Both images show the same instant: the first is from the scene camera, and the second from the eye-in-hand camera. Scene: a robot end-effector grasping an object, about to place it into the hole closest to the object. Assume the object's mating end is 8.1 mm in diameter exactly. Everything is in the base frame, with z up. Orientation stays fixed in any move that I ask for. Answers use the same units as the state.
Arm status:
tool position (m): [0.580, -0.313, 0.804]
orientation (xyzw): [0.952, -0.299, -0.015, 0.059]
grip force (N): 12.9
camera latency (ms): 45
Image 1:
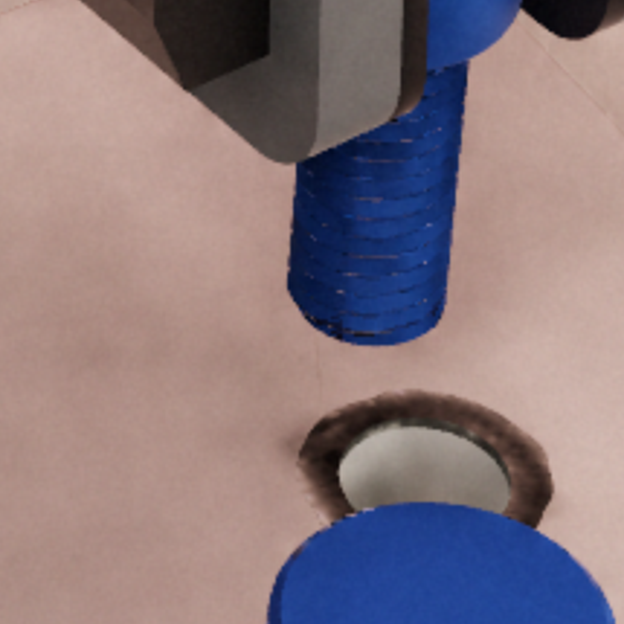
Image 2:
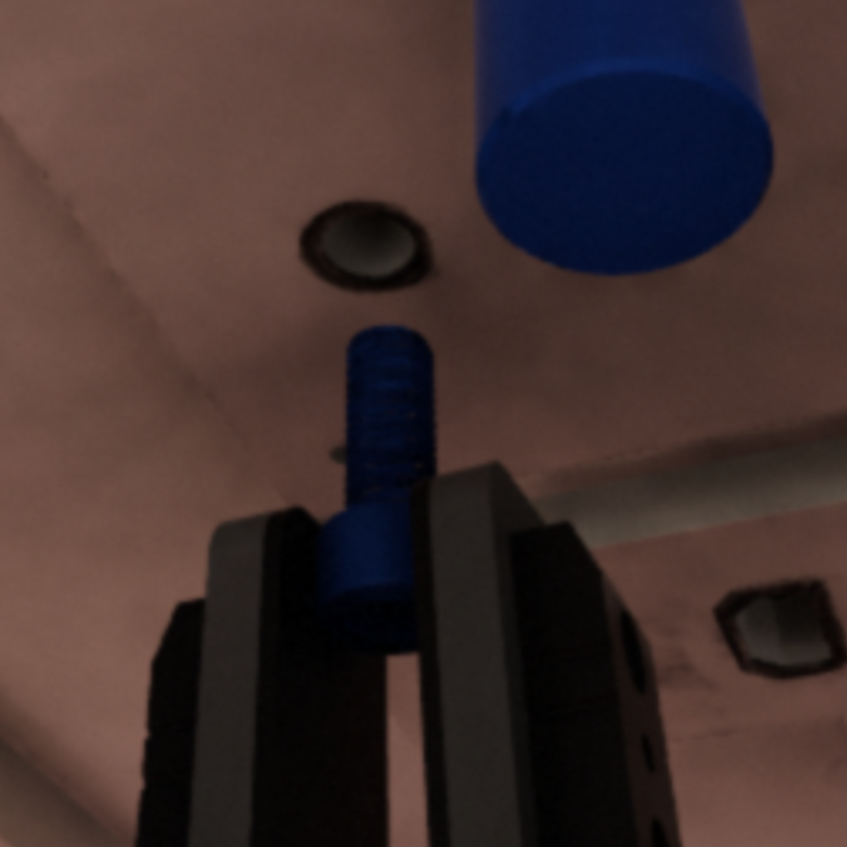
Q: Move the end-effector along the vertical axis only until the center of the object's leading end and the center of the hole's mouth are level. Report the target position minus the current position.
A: [0.000, 0.000, -0.007]
